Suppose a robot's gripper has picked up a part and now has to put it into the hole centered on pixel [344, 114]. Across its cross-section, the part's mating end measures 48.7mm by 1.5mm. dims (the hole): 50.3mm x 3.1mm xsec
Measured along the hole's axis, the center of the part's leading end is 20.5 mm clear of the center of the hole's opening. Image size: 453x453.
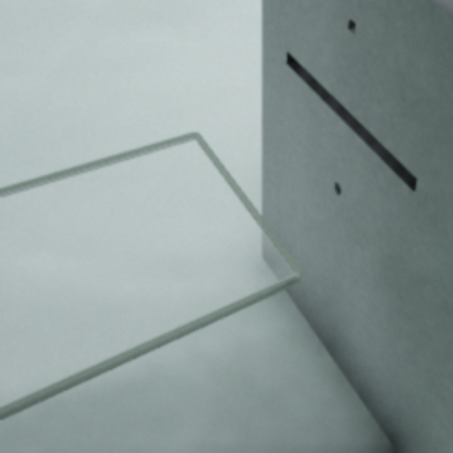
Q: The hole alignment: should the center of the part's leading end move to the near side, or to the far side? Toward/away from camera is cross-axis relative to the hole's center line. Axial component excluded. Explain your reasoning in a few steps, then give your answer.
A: Leading end at (245, 197), hole at (344, 114)
Gap along the axis ≈ 20.5 mm
Pushed straight in, it lands at (339, 169)
Its miss has a component of 19.5 px to the far side
Scale that way ≈ 2.18 px/mm
Offset = 19.5 / 2.18 = 8.9 mm
Answer: Near side
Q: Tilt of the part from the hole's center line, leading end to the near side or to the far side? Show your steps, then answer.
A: If it were straight, the part would be seen about 73° from end-on
It's seen about 76° from end-on
Its back end leans 76 - 73 = 3° to the far side, so its leading end points to the near side
Answer: Near side
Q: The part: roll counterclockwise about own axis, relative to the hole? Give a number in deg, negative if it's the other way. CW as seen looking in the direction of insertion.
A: 1
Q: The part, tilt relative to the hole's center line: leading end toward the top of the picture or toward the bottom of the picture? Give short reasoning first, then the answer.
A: Leading end at (245, 197)
30 mm back along its center line: (73, 259)
If it were straight, that would be at (69, 248)
The difference has a component of 12.0 px toward the bottom of the picture
At about 6.0 px/mm, that's 12.0 / 6.0 = 2.0 mm
Its back end leans asin(2.0 / 30) = 4° that way, so its leading end points toward the top of the picture
Answer: Up
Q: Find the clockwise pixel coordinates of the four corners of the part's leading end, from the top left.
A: (197, 130), (305, 274), (305, 280), (198, 136)
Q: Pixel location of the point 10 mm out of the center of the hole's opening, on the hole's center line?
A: (298, 125)
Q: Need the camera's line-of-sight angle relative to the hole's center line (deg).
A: 63°
